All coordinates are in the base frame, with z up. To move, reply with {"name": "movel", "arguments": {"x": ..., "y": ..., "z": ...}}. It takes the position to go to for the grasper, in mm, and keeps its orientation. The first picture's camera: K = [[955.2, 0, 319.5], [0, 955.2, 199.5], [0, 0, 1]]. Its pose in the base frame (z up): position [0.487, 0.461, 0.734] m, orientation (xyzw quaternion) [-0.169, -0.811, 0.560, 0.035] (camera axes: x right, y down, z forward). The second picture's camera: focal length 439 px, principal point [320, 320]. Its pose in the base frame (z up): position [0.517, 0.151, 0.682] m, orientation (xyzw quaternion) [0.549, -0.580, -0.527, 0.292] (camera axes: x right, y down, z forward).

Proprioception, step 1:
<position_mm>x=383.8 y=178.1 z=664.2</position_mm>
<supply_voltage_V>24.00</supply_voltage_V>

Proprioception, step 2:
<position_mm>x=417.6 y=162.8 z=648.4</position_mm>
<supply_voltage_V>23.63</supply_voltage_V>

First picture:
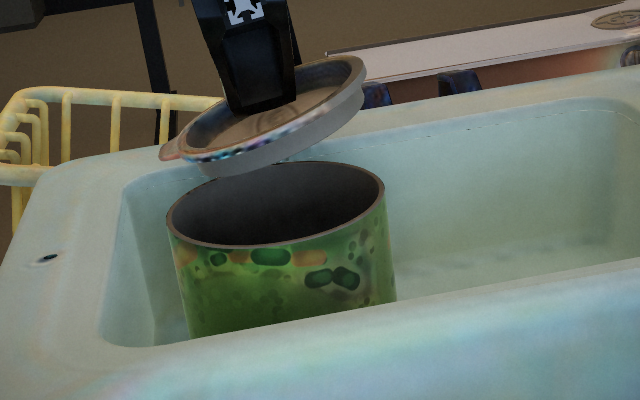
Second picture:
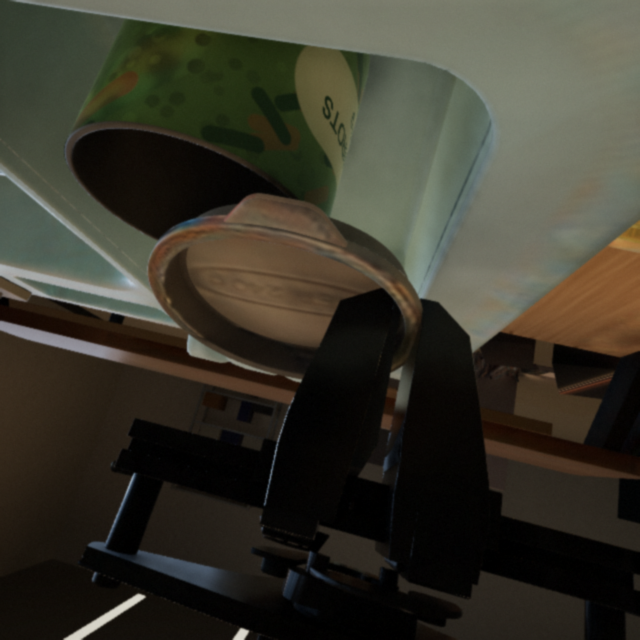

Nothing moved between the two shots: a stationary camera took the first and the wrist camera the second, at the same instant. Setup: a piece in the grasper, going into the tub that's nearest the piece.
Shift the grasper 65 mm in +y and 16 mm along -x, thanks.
{"name": "movel", "arguments": {"x": 401.6, "y": 227.8, "z": 648.4}}
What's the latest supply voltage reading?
23.63 V
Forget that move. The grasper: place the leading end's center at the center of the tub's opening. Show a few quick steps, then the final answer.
Now at x=417.6 y=162.8 z=648.4
Move by x=10.2 y=24.8 z=-11.4
x: 417.6 + 10.2 = 427.8
y: 162.8 + 24.8 = 187.6
z: 648.4 - 11.4 = 637.0
=> {"name": "movel", "arguments": {"x": 427.8, "y": 187.6, "z": 637.0}}
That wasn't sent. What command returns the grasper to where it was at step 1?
{"name": "movel", "arguments": {"x": 383.8, "y": 178.1, "z": 664.2}}
